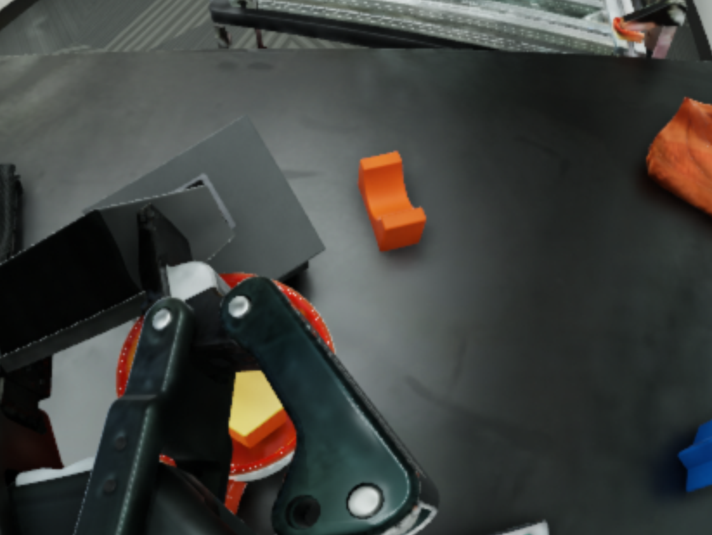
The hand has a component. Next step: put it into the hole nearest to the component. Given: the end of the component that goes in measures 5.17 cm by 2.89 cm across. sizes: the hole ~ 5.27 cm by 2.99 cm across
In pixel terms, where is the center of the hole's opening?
(173, 227)

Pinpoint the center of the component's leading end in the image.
(177, 234)

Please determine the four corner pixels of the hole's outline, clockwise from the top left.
(116, 227), (201, 178), (230, 226), (144, 275)

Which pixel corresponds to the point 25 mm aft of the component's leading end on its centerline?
(161, 242)

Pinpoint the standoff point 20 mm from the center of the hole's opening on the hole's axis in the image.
(171, 230)

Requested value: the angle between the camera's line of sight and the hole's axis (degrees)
4.9

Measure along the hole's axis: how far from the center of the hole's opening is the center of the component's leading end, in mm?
Can't tell exactly from nearly end-on: probably 9 to 38 mm. A side view would help.

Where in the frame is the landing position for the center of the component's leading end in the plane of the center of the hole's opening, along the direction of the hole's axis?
(178, 231)

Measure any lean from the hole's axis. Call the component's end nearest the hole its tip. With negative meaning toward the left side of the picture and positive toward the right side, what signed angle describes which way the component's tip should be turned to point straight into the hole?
-14.3°

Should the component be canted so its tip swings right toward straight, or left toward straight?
Left

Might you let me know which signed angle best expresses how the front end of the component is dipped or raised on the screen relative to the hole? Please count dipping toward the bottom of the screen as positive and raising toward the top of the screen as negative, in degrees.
-3.1°

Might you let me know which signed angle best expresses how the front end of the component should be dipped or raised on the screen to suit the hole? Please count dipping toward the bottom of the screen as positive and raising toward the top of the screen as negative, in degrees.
+3.1°

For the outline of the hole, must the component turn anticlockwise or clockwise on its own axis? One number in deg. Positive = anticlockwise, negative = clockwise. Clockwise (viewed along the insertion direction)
0.3

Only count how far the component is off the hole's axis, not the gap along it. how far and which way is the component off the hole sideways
2.6 mm right

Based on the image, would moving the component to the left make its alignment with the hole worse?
No

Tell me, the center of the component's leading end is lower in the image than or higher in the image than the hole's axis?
lower

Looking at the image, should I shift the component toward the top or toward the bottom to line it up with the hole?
Shift it toward the top of the image.
